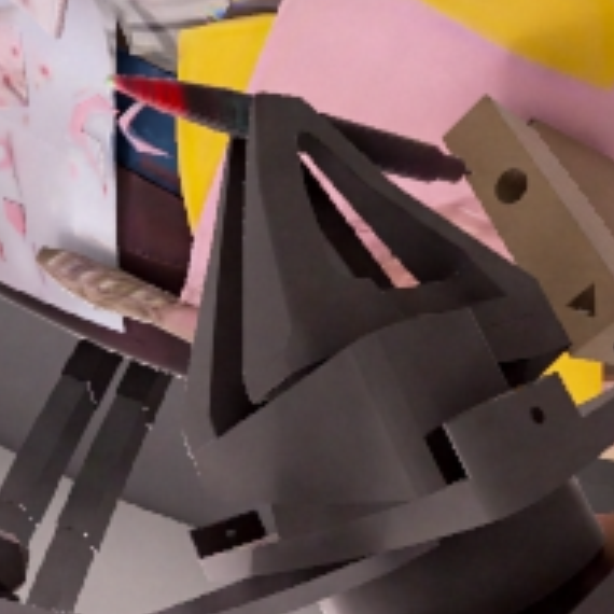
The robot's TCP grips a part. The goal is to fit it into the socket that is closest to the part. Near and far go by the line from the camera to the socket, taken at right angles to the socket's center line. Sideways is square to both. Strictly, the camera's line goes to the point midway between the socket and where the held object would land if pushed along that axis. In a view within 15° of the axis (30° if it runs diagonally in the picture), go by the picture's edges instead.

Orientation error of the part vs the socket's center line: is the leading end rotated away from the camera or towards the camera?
towards

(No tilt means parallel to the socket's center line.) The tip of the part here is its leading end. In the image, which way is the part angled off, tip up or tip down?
Tip up
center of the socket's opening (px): [511, 186]
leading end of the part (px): [471, 174]
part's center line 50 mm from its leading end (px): [344, 141]
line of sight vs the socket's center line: 38°
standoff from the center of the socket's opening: 22 mm
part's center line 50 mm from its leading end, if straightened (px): [361, 114]
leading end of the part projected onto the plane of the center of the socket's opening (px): [508, 194]
